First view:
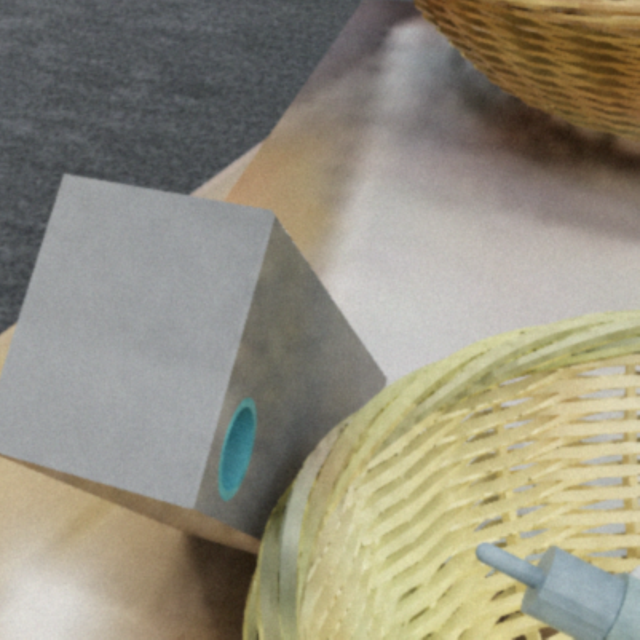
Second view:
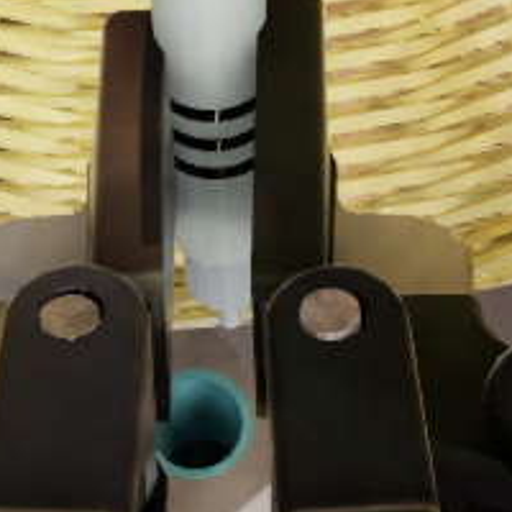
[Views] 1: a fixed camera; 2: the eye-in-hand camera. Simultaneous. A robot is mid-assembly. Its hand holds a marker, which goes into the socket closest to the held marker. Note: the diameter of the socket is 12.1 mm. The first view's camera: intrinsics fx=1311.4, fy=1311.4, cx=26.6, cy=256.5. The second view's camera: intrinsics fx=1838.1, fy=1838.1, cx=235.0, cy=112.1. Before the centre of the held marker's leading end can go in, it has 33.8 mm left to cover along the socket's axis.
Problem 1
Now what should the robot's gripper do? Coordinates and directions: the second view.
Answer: Swing the marker's rear end 19° nearer to the camera, pivoting on its leading end. Move the marker 5.3 mm to the left and 0.6 mm nearer to the camera. Then push it straight in.
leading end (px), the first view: (476,547)
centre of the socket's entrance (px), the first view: (237,449)
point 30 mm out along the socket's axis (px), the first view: (456,506)
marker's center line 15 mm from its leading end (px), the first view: (592,606)
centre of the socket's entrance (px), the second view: (195,423)
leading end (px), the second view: (230,324)
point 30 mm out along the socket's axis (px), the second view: (186,345)
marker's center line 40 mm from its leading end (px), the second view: (212,67)
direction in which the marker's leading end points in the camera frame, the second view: [0.04, 0.71, 0.70]
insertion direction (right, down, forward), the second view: [0.02, 0.45, 0.89]
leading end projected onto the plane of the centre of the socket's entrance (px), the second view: (235,415)
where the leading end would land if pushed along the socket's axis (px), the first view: (224,478)
